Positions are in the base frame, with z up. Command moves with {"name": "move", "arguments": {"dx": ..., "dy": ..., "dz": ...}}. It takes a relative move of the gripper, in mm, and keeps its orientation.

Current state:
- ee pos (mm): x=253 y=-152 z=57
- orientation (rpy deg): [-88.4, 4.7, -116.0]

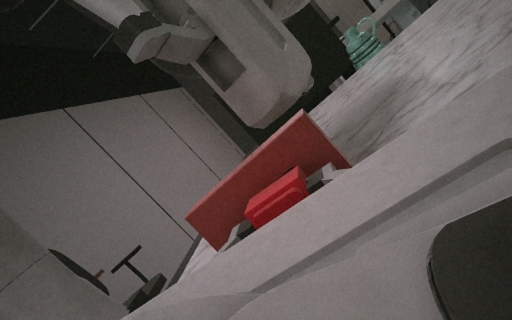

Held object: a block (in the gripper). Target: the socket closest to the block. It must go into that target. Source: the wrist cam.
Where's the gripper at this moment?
x=253 y=-152 z=57
